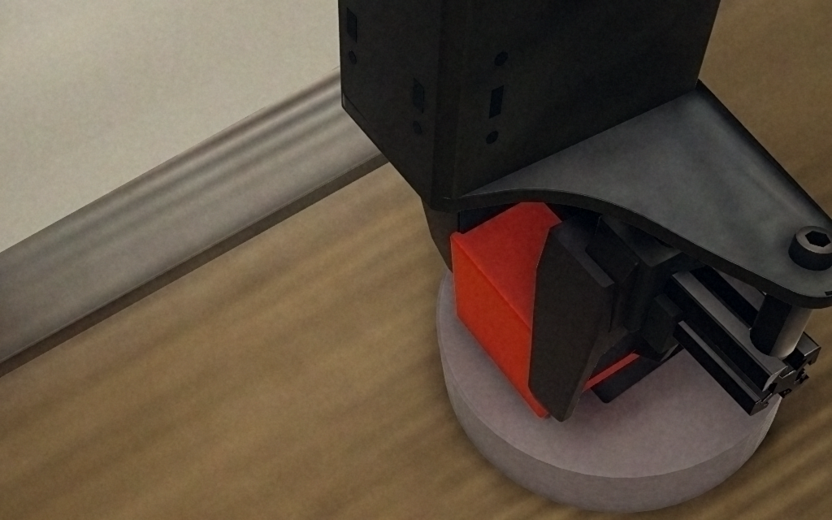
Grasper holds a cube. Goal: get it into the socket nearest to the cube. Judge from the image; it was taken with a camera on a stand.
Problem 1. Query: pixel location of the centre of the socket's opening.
(613, 308)
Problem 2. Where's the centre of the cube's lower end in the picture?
(554, 330)
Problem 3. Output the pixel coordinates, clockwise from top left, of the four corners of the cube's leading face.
(455, 315), (567, 249), (657, 346), (539, 420)
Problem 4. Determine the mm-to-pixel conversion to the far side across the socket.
4.2
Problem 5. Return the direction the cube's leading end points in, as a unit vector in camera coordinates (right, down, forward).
[0.07, 0.58, 0.81]
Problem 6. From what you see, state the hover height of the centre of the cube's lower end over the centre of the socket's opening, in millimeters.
0.7
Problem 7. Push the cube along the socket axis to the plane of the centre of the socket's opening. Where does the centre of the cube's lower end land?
(554, 332)
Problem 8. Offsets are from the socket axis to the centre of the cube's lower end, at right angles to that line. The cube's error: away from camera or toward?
Toward the camera.
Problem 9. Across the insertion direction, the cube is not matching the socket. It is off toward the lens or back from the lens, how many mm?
Toward the lens, 6.4 mm.
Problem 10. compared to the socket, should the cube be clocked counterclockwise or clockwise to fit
counterclockwise
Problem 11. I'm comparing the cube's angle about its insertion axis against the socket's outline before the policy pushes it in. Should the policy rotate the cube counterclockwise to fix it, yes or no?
Yes.
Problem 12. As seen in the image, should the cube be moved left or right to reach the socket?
Right
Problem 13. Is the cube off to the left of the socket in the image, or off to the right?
It's off to the left.
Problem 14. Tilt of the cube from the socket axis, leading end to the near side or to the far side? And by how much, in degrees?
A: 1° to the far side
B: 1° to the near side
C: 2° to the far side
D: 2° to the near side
D
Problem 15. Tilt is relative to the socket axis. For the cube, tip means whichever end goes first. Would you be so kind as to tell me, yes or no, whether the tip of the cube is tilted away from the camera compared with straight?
No
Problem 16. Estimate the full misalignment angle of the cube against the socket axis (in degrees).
2
